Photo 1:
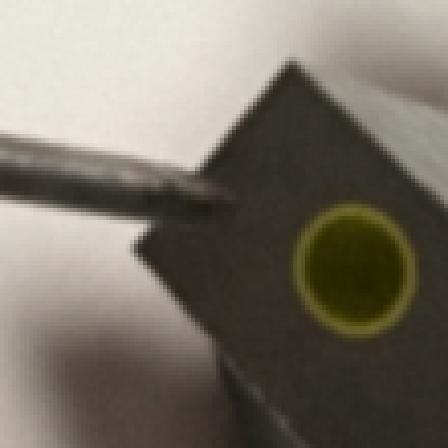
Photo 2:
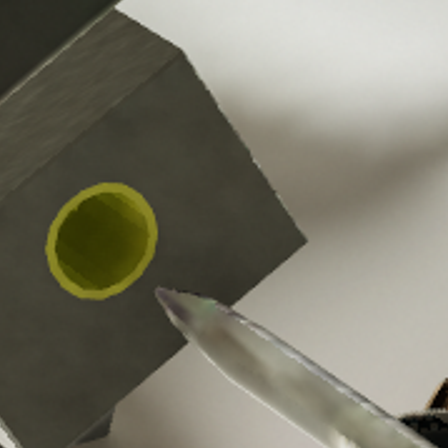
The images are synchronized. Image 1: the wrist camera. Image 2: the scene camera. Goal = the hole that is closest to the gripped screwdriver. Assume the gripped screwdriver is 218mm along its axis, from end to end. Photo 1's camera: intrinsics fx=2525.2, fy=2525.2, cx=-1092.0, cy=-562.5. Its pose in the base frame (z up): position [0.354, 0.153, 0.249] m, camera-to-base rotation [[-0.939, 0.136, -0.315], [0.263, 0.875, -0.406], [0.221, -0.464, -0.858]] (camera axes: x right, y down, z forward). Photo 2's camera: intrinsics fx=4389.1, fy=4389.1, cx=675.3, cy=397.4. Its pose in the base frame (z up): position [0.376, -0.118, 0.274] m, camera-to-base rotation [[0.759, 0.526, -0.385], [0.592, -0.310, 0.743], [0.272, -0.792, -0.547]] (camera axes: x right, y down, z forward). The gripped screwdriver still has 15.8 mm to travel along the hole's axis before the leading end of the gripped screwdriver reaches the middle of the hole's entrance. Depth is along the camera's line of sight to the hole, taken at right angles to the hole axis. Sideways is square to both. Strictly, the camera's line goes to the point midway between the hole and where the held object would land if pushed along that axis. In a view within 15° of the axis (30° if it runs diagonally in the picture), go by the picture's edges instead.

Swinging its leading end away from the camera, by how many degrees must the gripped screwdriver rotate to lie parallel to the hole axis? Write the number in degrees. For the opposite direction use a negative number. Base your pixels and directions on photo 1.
1
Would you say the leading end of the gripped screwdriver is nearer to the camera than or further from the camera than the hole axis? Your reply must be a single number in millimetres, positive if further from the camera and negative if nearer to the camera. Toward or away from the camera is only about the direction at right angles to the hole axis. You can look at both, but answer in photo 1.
0.4
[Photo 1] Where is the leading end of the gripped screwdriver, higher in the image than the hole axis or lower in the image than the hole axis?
Higher
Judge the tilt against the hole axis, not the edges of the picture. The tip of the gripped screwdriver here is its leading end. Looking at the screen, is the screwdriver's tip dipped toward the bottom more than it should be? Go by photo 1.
No
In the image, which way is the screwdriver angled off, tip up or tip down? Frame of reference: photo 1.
Tip up
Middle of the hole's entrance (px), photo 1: [354, 269]
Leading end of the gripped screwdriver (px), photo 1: [242, 206]
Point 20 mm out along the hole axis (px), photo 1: [209, 223]
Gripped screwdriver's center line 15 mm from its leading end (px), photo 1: [123, 187]
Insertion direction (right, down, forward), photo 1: [0.86, 0.33, 0.39]
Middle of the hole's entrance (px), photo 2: [102, 241]
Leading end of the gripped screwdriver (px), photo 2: [157, 291]
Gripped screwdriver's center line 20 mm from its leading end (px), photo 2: [276, 374]
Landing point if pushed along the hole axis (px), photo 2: [81, 236]
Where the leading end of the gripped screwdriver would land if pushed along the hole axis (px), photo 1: [356, 243]
